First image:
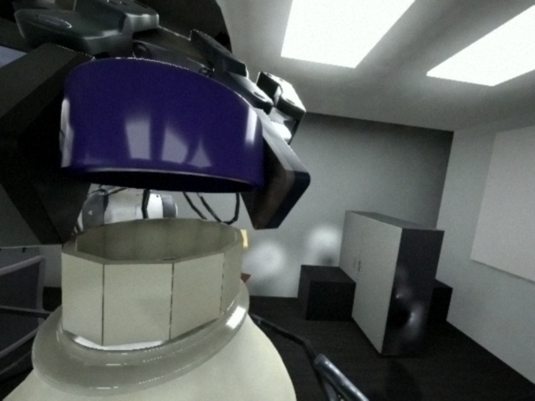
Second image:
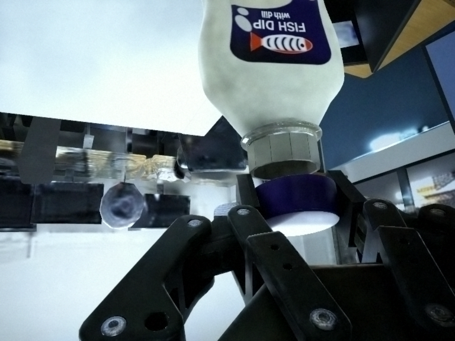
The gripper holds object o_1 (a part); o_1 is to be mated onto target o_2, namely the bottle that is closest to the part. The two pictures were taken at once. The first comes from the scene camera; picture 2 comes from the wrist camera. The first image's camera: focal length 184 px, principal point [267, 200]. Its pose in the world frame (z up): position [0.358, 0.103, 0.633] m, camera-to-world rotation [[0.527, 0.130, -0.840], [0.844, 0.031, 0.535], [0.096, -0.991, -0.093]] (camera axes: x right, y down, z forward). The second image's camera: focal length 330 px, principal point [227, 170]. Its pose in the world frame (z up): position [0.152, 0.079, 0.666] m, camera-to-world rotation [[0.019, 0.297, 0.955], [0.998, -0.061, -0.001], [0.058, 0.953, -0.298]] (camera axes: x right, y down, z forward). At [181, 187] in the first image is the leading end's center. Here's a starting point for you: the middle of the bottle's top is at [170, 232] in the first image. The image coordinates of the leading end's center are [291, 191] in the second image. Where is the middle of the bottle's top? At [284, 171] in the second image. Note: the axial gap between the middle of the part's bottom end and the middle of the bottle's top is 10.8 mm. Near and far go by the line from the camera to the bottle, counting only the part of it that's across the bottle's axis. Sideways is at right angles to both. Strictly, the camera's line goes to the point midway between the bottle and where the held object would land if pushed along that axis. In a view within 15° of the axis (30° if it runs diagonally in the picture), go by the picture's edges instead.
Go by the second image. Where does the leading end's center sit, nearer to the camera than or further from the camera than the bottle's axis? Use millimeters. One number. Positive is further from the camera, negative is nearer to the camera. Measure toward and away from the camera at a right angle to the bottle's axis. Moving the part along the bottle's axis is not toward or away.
-1
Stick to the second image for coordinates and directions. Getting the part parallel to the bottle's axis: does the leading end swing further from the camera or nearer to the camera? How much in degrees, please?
9 degrees nearer
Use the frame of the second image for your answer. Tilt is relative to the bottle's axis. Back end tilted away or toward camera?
toward
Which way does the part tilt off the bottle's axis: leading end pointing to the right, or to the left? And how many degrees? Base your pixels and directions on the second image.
1 degree left
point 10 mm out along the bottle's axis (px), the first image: [172, 190]
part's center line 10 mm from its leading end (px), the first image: [182, 147]
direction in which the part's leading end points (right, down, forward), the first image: [-0.01, 1.00, -0.04]
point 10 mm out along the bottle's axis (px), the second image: [287, 190]
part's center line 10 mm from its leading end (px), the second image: [294, 211]
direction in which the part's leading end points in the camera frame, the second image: [-0.05, -0.89, 0.44]
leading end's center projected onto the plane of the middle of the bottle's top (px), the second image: [289, 170]
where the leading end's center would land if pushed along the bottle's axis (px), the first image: [179, 230]
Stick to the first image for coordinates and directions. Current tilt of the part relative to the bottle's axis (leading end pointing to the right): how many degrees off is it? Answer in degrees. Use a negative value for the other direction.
1
